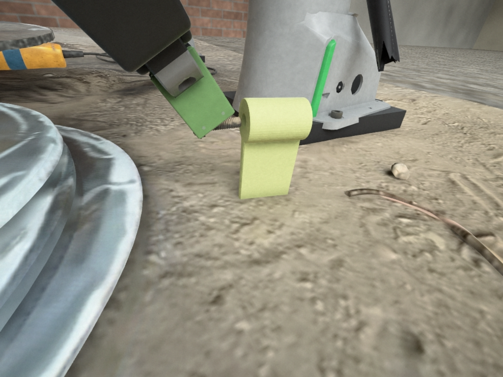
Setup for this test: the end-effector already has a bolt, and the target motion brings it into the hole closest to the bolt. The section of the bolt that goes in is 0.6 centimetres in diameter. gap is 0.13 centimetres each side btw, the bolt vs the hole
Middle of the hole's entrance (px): [243, 121]
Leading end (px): [240, 121]
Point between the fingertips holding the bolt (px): [214, 121]
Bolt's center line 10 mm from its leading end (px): [222, 124]
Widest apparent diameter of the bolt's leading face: 11 px
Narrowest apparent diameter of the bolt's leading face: 3 px
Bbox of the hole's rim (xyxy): [241, 113, 246, 128]
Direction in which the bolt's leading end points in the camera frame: [0.95, -0.18, 0.24]
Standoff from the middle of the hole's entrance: 2.2 mm
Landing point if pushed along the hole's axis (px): [243, 121]
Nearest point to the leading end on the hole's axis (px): [240, 121]
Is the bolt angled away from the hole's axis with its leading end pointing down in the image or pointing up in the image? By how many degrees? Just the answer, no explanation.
Up, 4.5 deg
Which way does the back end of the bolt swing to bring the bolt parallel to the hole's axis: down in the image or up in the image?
Up
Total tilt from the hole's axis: 4.6 deg
